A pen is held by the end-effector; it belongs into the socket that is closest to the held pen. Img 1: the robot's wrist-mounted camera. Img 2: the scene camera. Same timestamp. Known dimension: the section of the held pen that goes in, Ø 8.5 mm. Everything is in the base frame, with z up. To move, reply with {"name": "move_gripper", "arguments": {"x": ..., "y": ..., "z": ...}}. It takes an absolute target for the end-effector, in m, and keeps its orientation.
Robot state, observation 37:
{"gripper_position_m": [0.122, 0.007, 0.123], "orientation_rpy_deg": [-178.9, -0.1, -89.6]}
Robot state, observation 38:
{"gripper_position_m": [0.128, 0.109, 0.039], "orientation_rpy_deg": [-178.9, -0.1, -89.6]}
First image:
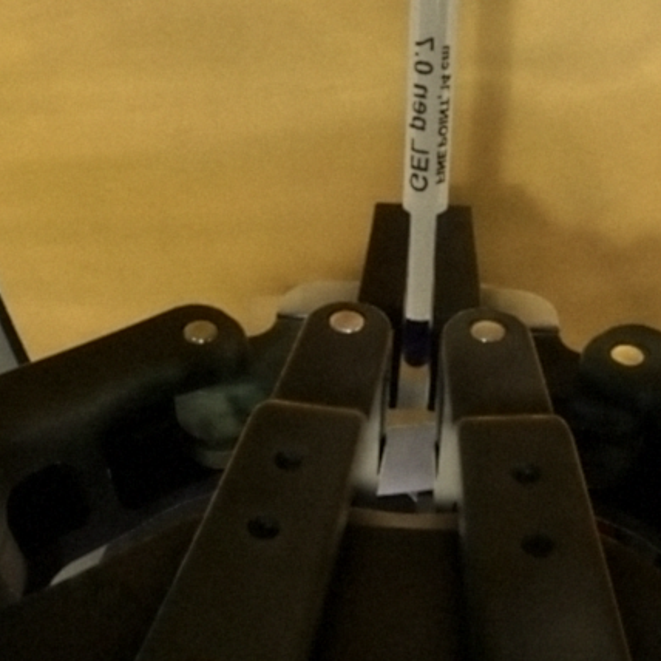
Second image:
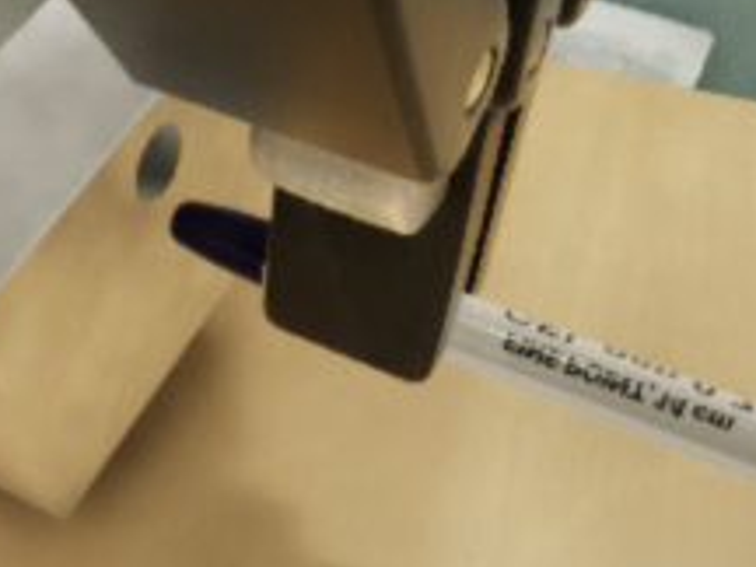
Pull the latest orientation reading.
[-178.9, -0.1, -89.6]

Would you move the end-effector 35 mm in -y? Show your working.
Now at [0.128, 0.109, 0.039]
Move by [0.000, -0.035, 0.000]
x: 0.128 + 0.000 = 0.128
y: 0.109 - 0.035 = 0.074
z: 0.039 + 0.000 = 0.039
Answer: {"name": "move_gripper", "arguments": {"x": 0.128, "y": 0.074, "z": 0.039}}

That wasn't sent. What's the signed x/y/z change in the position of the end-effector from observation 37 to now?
[0.006, 0.102, -0.084]
